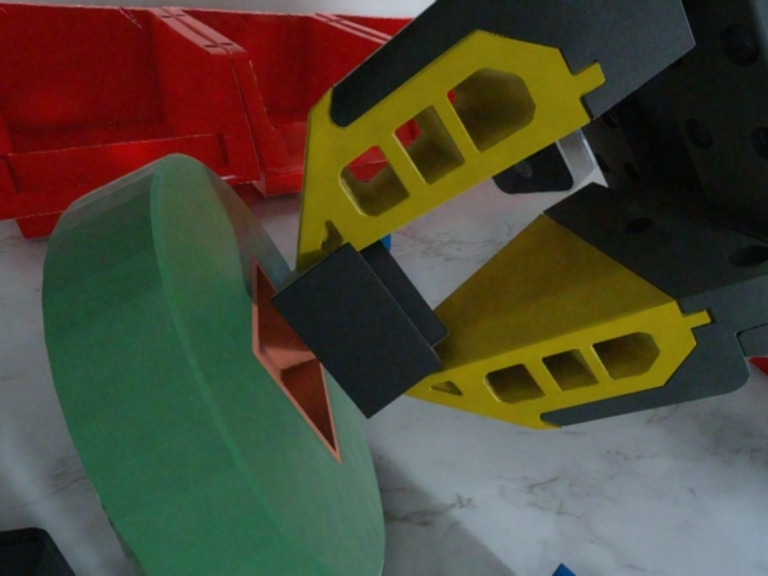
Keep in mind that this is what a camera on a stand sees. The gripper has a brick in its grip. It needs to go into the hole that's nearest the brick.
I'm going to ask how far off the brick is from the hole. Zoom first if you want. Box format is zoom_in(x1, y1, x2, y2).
zoom_in(170, 230, 510, 570)
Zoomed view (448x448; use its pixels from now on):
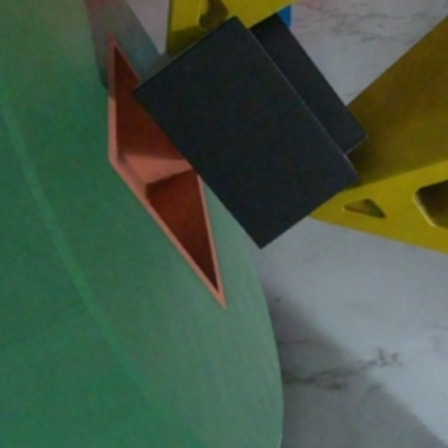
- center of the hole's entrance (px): [164, 164]
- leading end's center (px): [201, 144]
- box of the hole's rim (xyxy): [114, 43, 219, 294]
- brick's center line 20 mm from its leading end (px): [293, 75]
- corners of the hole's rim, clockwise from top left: [114, 43], [195, 166], [219, 294], [116, 161]
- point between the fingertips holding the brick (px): [217, 132]
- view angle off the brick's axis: 78 degrees
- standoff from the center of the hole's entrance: 7.4 mm
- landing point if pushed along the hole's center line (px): [163, 162]

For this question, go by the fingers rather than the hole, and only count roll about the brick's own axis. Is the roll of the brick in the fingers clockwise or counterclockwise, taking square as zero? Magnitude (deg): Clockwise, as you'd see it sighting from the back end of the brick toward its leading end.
clockwise, 11 degrees

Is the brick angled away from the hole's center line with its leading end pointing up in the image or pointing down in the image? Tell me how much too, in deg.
down, 11 degrees

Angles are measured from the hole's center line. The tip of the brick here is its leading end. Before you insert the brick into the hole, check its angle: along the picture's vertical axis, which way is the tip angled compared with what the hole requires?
Down

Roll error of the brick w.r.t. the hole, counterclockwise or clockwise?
clockwise

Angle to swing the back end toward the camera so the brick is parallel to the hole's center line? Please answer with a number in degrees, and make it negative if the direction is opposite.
-2

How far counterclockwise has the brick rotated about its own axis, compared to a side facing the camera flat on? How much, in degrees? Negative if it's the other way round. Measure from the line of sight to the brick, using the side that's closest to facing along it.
12
